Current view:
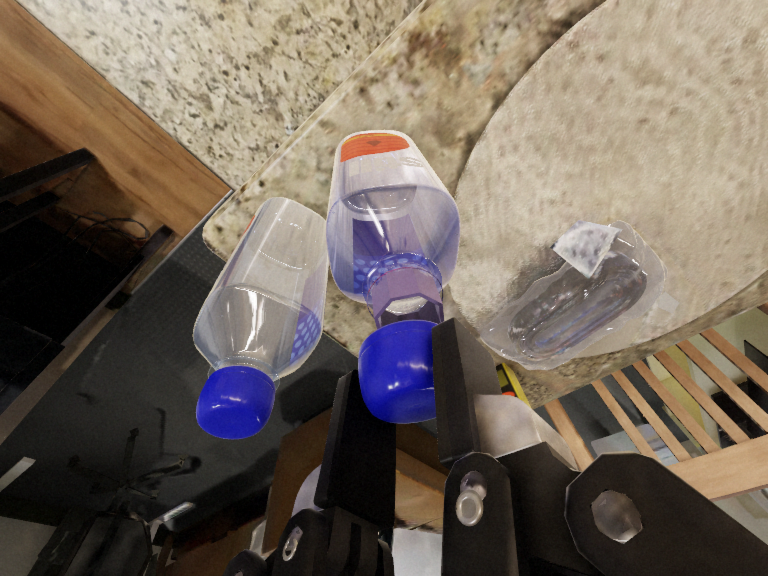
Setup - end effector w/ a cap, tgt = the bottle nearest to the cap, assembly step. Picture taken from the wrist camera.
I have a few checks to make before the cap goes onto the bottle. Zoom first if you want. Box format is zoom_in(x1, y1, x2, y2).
zoom_in(300, 230, 490, 420)
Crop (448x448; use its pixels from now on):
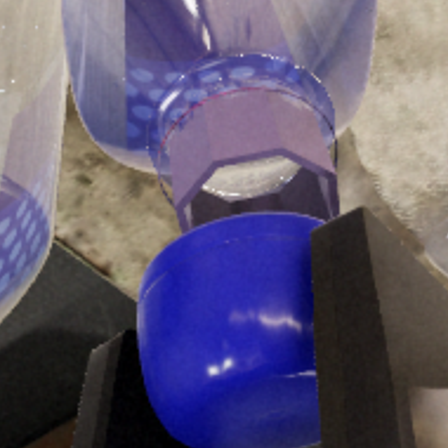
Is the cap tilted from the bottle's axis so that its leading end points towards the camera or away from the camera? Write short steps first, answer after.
Leading end at [248, 275]
20 mm back along its center line: [275, 414]
If it were straight, that would be at [272, 399]
The difference has a component of 17.6 px away from the camera
At about 4.81 px/mm, that's 17.6 / 4.81 = 3.7 mm
Its back end leans asin(3.7 / 20) = 11° that way, so its leading end points towards the camera
Final answer: Towards
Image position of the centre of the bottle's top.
[259, 216]
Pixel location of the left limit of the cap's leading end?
[140, 296]
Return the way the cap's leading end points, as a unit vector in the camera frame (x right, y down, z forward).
[-0.12, -0.73, 0.68]
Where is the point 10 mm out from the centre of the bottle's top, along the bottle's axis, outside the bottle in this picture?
[270, 263]
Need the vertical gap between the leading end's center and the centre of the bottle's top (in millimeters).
12.4
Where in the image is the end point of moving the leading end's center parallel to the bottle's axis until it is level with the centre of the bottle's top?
[237, 215]
